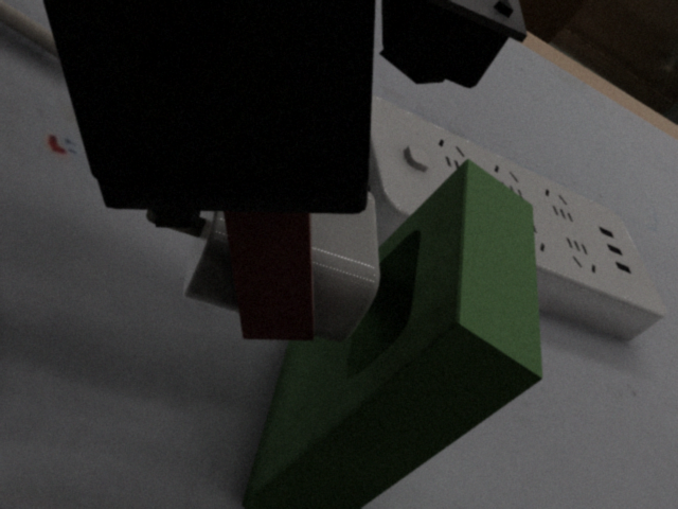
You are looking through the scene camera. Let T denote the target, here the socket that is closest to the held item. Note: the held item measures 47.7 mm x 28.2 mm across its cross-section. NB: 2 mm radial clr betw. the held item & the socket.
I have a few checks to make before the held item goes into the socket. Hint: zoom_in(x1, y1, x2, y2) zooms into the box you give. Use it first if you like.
zoom_in(80, 60, 440, 420)
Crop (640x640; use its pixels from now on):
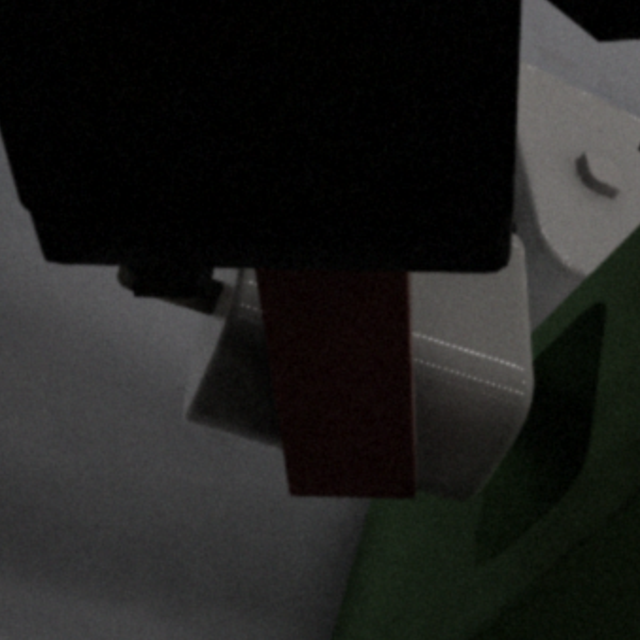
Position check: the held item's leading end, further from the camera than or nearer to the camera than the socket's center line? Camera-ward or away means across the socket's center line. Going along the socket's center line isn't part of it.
Nearer
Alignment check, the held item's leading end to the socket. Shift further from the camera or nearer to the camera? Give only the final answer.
Further
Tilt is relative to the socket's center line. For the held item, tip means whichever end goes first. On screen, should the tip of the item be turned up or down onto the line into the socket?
down
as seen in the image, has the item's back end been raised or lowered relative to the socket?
it's been lowered.
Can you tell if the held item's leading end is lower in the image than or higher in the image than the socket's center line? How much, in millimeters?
Higher, 4.9 mm
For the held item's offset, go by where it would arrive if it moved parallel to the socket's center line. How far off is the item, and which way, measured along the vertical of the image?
4.9 mm toward the top
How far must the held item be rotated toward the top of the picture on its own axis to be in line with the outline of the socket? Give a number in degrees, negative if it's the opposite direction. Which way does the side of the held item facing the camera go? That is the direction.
-2
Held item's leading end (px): (499, 366)
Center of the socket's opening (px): (540, 428)
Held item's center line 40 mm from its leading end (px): (272, 293)
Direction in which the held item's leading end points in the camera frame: [0.92, 0.30, 0.27]
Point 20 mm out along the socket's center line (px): (446, 367)
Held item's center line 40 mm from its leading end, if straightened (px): (299, 236)
